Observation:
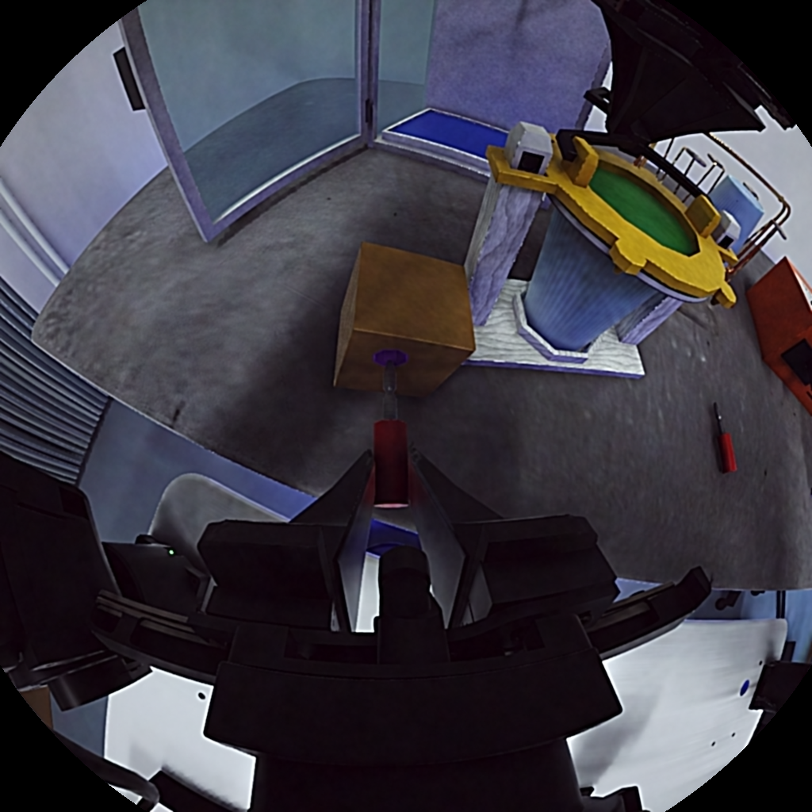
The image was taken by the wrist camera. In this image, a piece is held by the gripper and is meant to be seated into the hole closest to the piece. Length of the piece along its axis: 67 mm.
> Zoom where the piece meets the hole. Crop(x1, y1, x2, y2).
crop(280, 300, 480, 500)
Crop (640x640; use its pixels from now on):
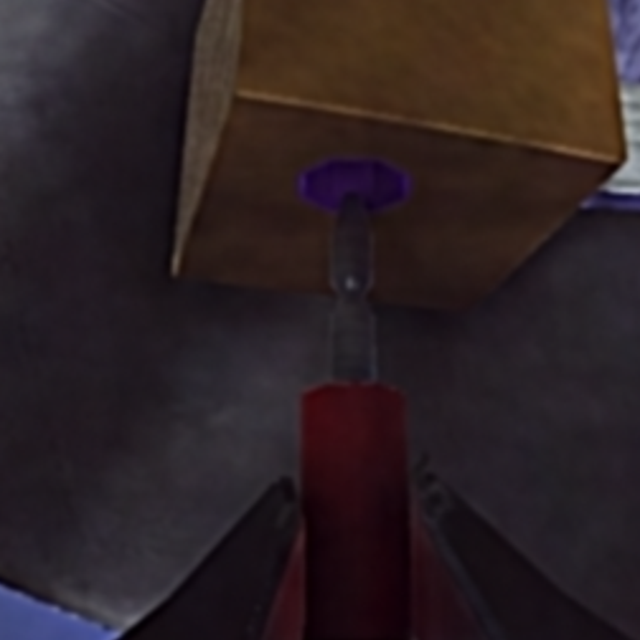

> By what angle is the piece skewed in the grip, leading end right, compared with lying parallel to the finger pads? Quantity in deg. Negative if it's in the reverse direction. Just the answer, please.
0

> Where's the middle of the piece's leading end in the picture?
x=351, y=194

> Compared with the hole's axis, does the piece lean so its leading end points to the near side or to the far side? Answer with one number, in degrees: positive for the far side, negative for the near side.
3

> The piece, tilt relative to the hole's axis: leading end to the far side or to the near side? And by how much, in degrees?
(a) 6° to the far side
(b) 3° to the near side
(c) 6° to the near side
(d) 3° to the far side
d

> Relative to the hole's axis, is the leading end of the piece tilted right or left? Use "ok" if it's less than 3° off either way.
ok

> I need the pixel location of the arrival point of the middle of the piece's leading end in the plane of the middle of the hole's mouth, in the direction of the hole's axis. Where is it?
x=351, y=180

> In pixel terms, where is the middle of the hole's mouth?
x=354, y=186

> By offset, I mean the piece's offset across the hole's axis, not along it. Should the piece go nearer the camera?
No

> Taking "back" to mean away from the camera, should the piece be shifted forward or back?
back

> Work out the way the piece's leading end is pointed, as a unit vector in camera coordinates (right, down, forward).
[-0.03, -0.92, 0.39]

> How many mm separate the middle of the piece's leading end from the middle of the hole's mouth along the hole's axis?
2.4 mm

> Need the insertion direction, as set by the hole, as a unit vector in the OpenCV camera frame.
[-0.01, -0.94, 0.35]

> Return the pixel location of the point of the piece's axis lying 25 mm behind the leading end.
x=352, y=350

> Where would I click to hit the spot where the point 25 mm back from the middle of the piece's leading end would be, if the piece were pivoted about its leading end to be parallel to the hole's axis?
x=349, y=353

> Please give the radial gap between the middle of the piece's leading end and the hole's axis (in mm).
1.8 mm
